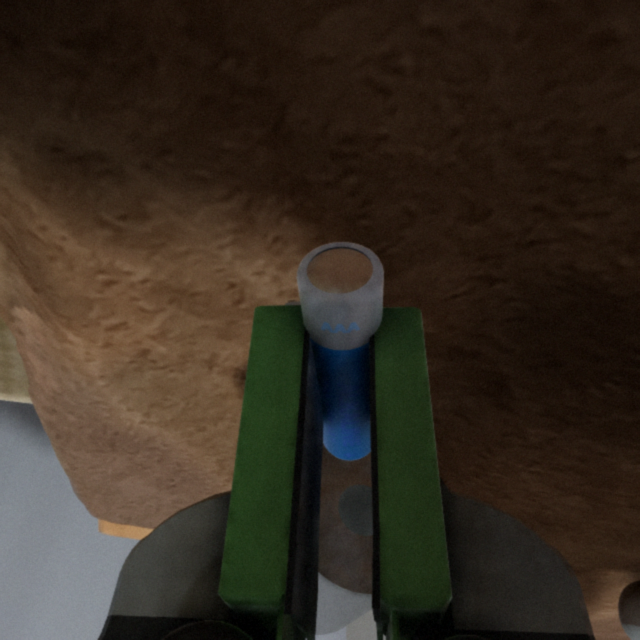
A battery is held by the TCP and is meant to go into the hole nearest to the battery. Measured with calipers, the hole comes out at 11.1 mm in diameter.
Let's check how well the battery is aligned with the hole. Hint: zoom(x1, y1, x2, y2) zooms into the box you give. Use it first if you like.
zoom(230, 320, 540, 630)
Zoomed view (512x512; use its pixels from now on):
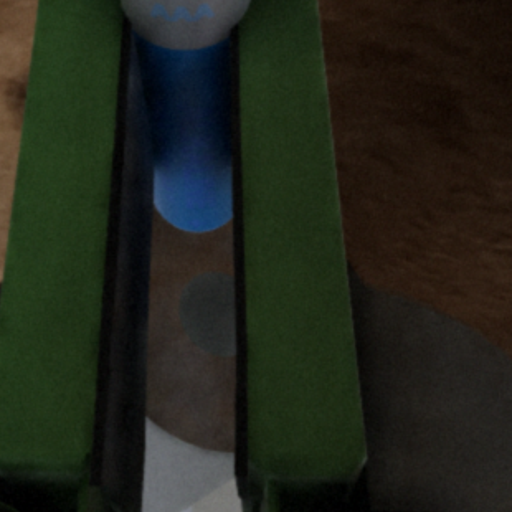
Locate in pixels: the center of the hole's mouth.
(219, 312)
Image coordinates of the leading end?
(198, 194)
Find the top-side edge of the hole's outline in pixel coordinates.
(217, 271)
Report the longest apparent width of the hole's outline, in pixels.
89 px
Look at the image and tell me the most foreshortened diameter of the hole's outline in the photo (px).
76 px
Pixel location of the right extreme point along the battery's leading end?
(243, 193)
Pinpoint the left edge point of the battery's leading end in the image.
(153, 195)
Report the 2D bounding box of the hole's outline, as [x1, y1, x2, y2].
[178, 271, 259, 356]
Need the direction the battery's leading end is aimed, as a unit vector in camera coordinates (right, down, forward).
[0.07, 0.63, 0.77]
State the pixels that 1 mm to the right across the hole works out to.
7.3
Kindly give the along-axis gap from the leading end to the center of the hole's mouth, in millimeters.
22.7 mm
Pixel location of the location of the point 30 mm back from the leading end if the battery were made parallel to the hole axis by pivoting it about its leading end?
(295, 33)
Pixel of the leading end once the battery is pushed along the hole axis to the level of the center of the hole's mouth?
(150, 273)
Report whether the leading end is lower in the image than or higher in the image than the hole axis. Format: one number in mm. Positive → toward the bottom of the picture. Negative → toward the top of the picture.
-4.5
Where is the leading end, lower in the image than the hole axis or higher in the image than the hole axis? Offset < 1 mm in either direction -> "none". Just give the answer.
higher
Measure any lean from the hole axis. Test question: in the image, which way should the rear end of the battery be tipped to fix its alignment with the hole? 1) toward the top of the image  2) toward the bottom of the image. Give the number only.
1
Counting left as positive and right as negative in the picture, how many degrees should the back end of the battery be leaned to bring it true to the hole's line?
-18°
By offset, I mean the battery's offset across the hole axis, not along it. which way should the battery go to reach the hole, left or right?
right
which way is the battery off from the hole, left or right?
left
